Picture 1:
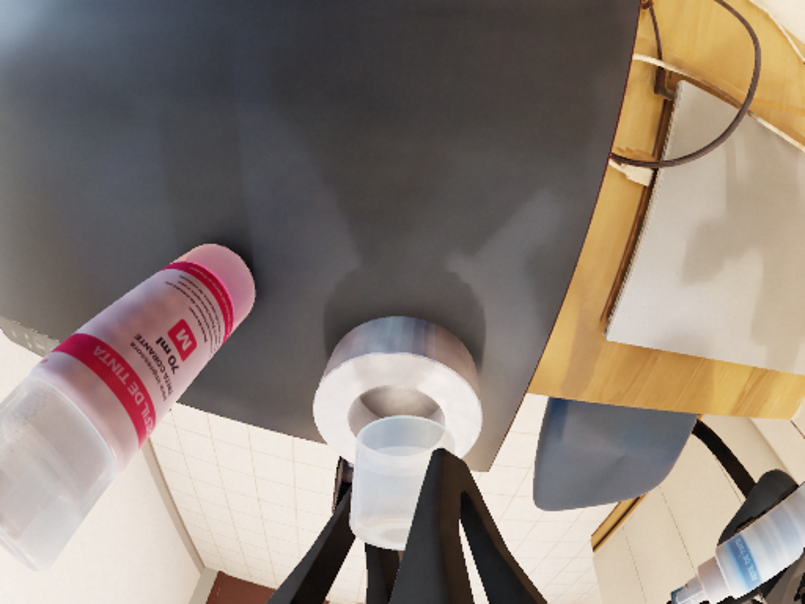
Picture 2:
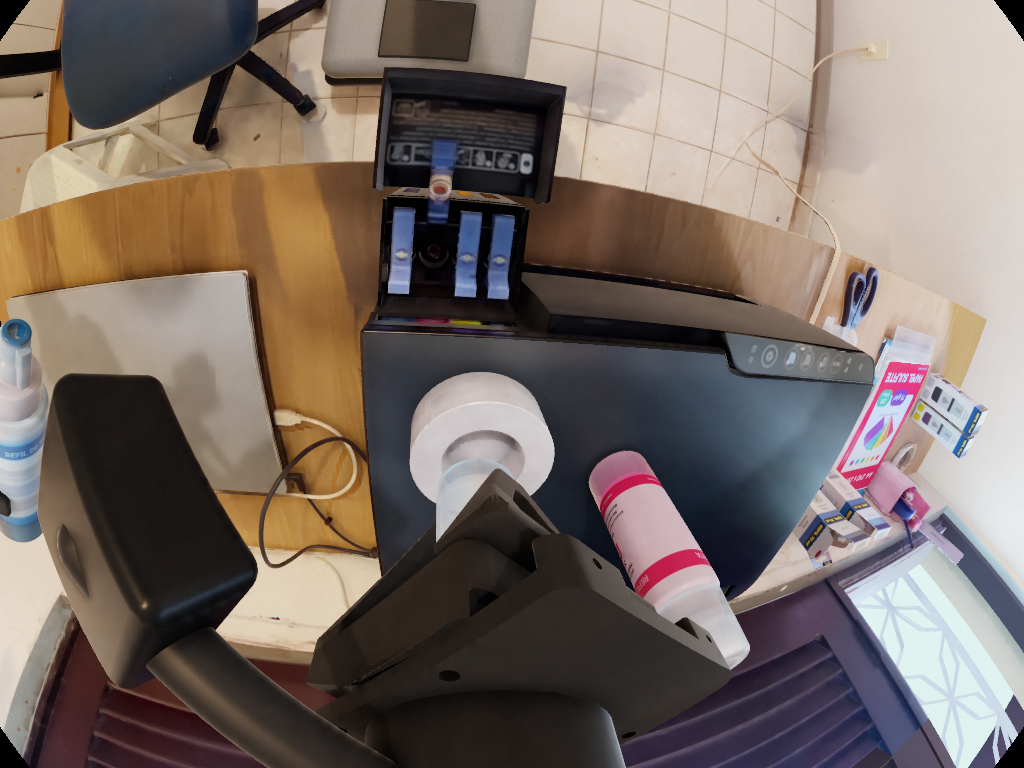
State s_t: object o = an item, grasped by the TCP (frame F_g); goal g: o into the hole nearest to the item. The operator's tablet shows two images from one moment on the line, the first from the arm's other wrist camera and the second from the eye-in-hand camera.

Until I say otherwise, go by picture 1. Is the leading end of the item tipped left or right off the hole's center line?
left

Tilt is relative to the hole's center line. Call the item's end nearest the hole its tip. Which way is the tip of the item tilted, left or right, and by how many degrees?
Left, 3.8 degrees

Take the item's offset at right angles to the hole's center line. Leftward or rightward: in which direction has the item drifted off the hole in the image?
Rightward

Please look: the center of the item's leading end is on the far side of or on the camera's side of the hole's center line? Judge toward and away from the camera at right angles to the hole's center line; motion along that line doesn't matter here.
camera's side

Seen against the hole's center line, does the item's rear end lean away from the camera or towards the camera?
away

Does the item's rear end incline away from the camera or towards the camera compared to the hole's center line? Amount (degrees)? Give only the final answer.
9.6 degrees away
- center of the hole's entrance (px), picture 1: [396, 423]
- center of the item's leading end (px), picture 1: [405, 444]
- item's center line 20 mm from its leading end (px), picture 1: [404, 494]
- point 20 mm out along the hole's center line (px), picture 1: [391, 461]
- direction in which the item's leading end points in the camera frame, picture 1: [0.03, -0.58, 0.81]
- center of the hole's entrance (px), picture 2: [483, 464]
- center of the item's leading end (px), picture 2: [477, 493]
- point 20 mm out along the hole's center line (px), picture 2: [488, 494]
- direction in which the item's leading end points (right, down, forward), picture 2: [-0.11, -0.34, 0.94]
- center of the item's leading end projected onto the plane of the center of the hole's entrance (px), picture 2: [474, 471]
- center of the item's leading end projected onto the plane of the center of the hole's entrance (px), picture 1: [408, 418]

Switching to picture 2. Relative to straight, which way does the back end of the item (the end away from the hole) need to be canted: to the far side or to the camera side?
Far side

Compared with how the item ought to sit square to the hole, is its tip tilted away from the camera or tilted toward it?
Away from the camera
